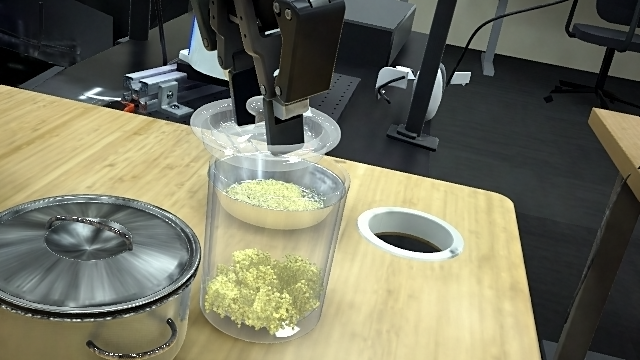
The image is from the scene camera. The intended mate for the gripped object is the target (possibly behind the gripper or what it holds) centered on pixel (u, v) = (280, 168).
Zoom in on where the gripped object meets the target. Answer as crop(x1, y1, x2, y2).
crop(100, 0, 390, 290)
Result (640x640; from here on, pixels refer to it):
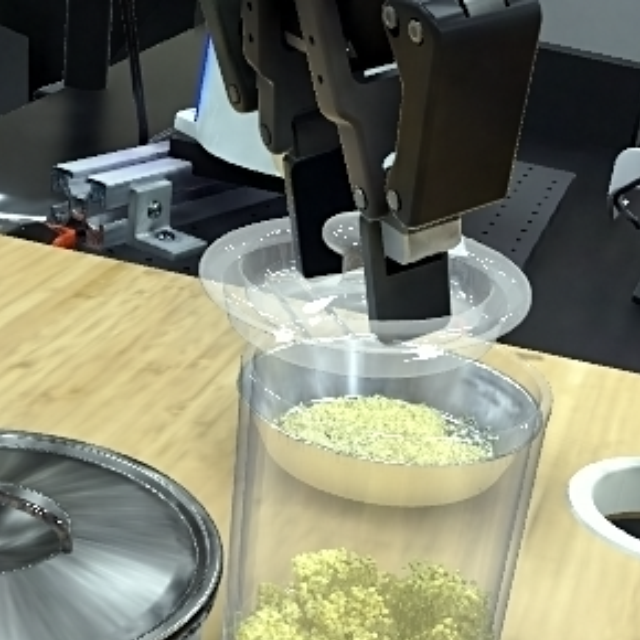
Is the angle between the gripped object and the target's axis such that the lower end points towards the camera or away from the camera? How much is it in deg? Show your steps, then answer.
Lower end at (363, 322)
10 mm back along its center line: (366, 289)
If it were straight, that would be at (368, 289)
The difference has a component of 0.5 px towards the camera
At about 1.21 px/mm, that's 0.5 / 1.21 = 0.4 mm
Its top leans asin(0.4 / 10) = 2° that way, so its lower end points away from the camera
Final answer: 2° away
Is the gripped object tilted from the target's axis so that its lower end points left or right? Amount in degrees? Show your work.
Lower end at (363, 322)
10 mm back along its center line: (366, 289)
If it were straight, that would be at (368, 289)
The difference has a component of 1.5 px left
At about 3.63 px/mm, that's 1.5 / 3.63 = 0.4 mm
Its top leans asin(0.4 / 10) = 2° that way, so its lower end points right
Final answer: 2° right
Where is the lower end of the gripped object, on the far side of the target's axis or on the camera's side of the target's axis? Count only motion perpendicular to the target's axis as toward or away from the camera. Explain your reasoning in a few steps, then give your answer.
Lower end at (363, 322), target at (399, 371)
Gap along the axis ≈ 9.0 mm
Pushed straight in, it lands at (359, 352)
Its miss has a component of 13.4 px away from the camera
Scale that way ≈ 1.35 px/mm
Offset = 13.4 / 1.35 = 9.9 mm
Final answer: Far side
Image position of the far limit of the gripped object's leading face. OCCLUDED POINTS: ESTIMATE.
(371, 274)
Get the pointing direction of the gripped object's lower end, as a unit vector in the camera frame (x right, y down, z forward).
[-0.11, 0.89, 0.43]
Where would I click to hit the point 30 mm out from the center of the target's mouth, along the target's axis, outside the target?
(414, 268)
